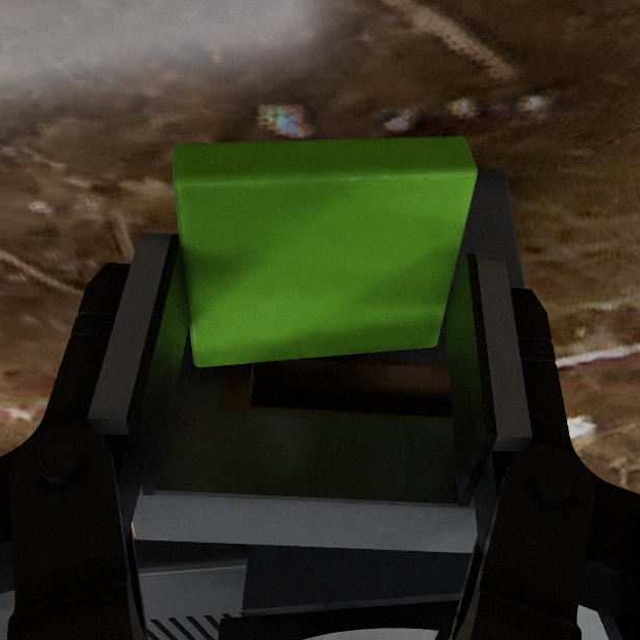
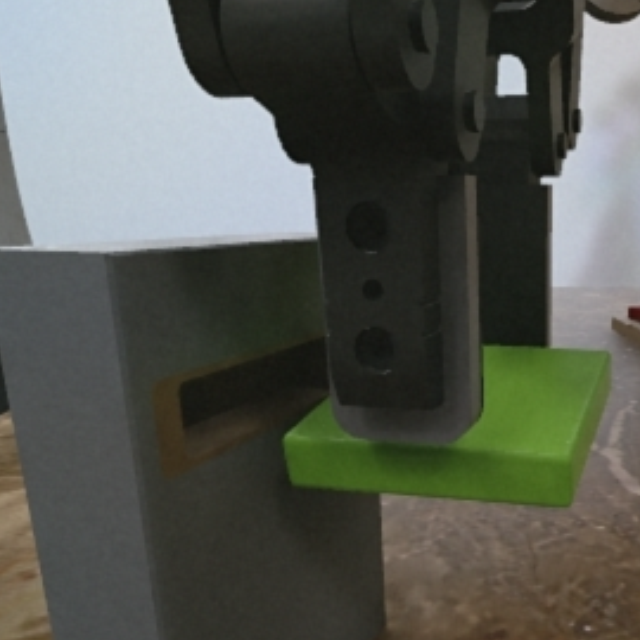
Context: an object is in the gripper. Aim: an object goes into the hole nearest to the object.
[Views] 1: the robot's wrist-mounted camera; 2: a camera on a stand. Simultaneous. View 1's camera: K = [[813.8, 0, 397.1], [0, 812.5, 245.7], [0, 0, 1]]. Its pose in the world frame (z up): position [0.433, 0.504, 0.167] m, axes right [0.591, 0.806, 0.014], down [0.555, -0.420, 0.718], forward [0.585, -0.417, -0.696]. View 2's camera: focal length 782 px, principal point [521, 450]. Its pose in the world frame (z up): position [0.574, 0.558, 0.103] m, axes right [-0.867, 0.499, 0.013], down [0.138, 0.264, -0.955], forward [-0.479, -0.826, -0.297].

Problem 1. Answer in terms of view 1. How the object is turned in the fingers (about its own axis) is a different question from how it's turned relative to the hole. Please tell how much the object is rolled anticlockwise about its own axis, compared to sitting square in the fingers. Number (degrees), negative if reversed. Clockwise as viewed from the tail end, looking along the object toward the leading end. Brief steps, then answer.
Across its leading end, its midline runs from [193, 350] to [432, 330]
Square in the fingers, that would run from [194, 332] to [435, 346]
So it's rolled about 10° anticlockwise
=> 10
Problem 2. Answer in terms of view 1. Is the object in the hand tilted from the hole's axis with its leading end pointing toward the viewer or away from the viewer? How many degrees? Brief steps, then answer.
Leading end at [316, 339]
30 mm back along its center line: [325, 236]
If it were straight, that would be at [326, 235]
The difference has a component of 1.1 px toward the viewer
At about 4.06 px/mm, that's 1.1 / 4.06 = 0.3 mm
Its tail end leans asin(0.3 / 30) = 1° that way, so its leading end points away from the viewer
=> Away, 1 degree
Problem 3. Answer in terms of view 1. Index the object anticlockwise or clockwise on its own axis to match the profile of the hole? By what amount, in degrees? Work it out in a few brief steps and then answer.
Across its leading end, its midline runs from [193, 350] to [432, 330]
Matched to the hole, that would run from [194, 332] to [435, 347]
So it's rolled about 10° anticlockwise
=> Clockwise, 10 degrees
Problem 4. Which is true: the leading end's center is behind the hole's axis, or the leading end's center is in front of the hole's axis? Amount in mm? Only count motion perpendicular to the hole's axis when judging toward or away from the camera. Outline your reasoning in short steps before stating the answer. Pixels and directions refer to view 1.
View 1: leading end at [316, 339], hole at [375, 388]
View 2: leading end at [344, 404], hole at [273, 387]
Let g be the gap along the axis, d the offset away from view 1's camera, and s the offset to the right in view 1
s ≈ -13.1 mm
In view 1 it looks 7.3 mm out along the axis: 0.57 g + 0.82 d + 0.06 s = 7.3
In view 2 it looks 13.3 mm out along the axis: 0.86 g + 0.08 d - 0.5 s = 13.3
Solving: g = 7.4 mm, d = 4.7 mm
=> Behind, 4.7 mm
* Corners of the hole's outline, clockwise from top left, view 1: [253, 356], [493, 371], [499, 420], [246, 405]
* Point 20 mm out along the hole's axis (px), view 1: [386, 327]
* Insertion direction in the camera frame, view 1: [-0.13, 0.69, 0.71]
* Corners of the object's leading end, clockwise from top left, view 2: [278, 437], [388, 339], [393, 380], [288, 488]
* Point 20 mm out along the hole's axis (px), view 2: [377, 394]
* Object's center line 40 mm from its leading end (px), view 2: [548, 417]
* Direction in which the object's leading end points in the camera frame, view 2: [-0.97, -0.07, 0.22]
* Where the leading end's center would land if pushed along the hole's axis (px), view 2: [310, 402]
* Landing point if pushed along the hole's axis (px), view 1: [314, 361]
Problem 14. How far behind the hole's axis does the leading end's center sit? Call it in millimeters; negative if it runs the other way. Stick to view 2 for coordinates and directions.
13.7
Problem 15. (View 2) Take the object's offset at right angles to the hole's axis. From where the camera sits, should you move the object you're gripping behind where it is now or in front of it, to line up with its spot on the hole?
In front
